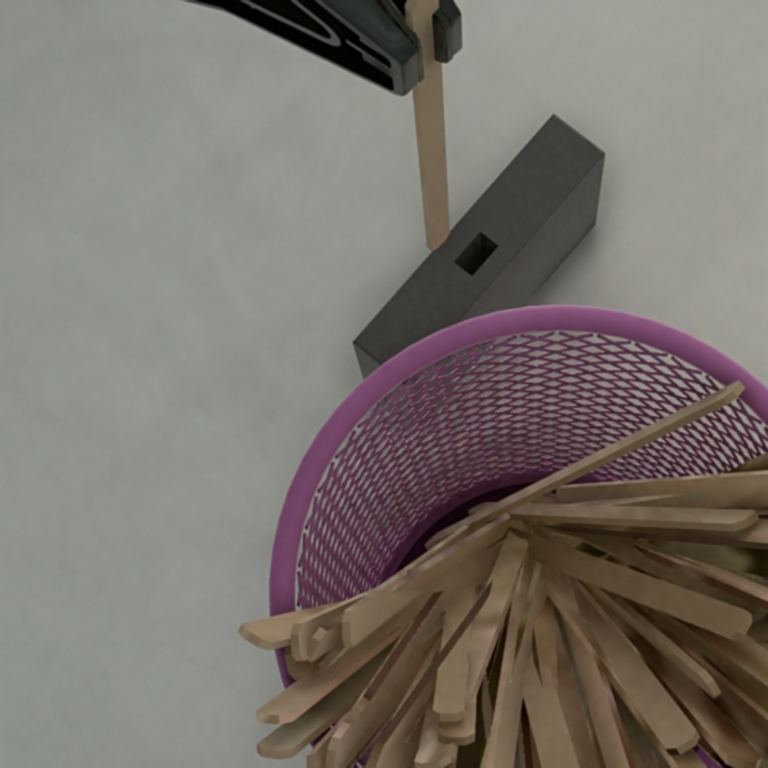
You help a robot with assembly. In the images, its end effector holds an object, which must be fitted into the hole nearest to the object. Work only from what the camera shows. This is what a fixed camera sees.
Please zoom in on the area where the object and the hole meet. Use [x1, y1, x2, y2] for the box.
[390, 190, 590, 390]
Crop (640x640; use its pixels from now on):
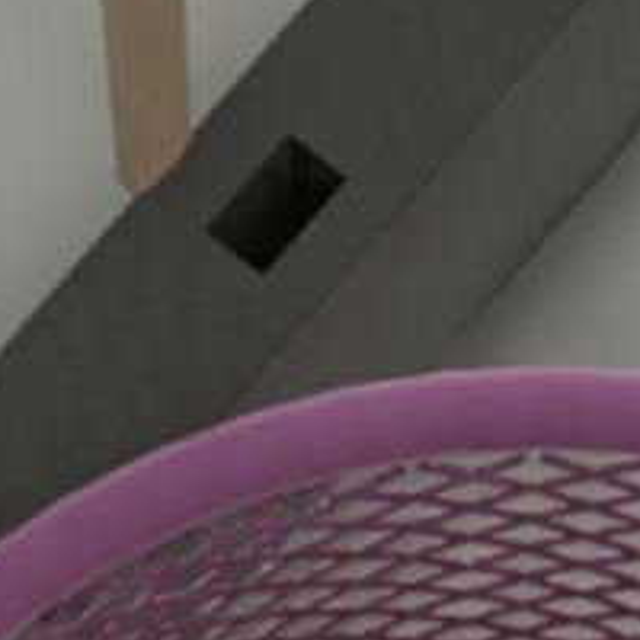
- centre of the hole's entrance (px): [275, 204]
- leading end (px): [155, 167]
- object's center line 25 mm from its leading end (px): [145, 30]
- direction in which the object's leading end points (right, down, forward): [0.05, 0.21, 0.98]
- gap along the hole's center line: 24.4 mm
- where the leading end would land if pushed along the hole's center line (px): [169, 294]
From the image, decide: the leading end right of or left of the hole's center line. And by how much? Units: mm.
left, 6.9 mm
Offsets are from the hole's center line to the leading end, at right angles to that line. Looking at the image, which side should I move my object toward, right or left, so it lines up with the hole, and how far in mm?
Right, 6.9 mm
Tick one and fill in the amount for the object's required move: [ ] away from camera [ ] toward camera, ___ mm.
Away from camera, 5.1 mm
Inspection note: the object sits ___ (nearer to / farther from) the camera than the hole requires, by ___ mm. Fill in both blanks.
Nearer to, 5.1 mm
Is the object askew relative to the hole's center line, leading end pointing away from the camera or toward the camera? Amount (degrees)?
away, 2°
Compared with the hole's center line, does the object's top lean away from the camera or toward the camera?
toward
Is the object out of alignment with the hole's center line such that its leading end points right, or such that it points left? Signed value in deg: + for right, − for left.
-1
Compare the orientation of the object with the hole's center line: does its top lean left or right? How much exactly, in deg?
right, 1°
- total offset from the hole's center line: 8.6 mm
